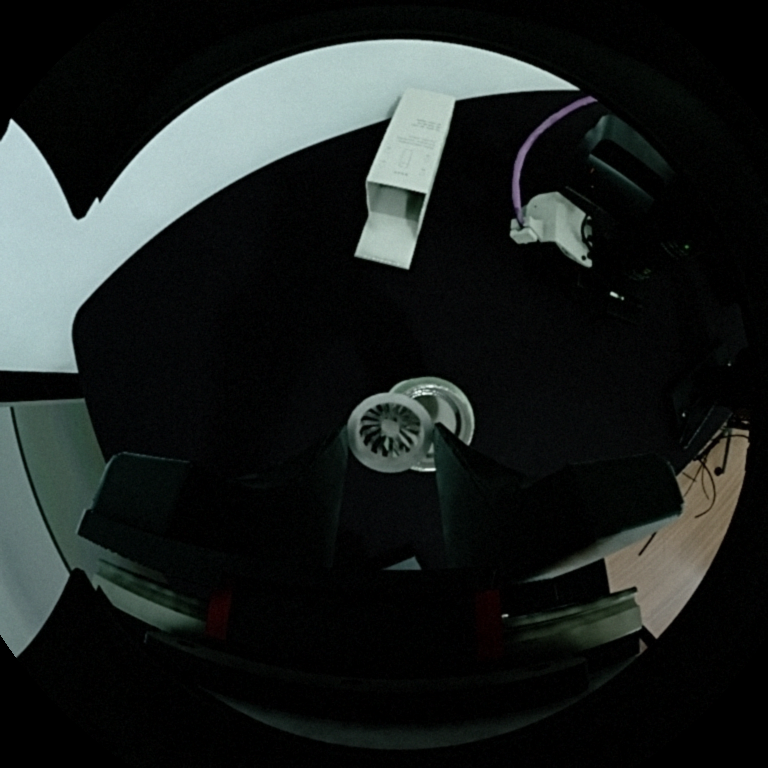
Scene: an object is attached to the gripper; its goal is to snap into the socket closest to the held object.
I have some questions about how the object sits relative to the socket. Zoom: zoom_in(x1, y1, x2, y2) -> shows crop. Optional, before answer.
zoom_in(270, 340, 530, 600)
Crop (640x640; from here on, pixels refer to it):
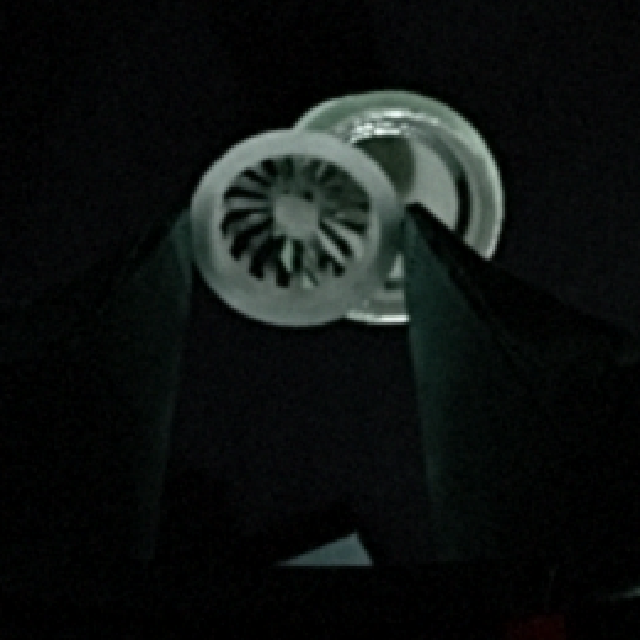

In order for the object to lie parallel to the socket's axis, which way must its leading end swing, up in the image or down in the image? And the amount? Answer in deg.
Down, 16°

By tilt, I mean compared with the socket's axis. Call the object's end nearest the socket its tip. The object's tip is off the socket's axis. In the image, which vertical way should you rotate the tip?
Down

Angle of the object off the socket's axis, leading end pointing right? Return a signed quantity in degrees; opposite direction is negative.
2

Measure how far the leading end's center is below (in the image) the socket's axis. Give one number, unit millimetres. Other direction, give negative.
-5.5

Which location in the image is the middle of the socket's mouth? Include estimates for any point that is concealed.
[396, 218]

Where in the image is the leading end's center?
[297, 201]

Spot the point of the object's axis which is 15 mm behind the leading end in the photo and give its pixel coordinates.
[295, 230]

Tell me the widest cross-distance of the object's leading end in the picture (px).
142 px

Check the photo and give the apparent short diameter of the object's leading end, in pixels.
130 px

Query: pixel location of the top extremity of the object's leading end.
[297, 133]

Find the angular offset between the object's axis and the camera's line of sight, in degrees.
23°

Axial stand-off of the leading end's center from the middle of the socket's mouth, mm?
Hard to tell from nearly end-on: probably 0 to 16 mm. A look from the side would help.

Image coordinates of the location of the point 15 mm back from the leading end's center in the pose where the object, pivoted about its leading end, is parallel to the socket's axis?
[297, 211]

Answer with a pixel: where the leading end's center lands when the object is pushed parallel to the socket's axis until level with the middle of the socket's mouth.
[297, 195]

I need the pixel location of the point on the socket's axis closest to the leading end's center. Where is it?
[403, 226]
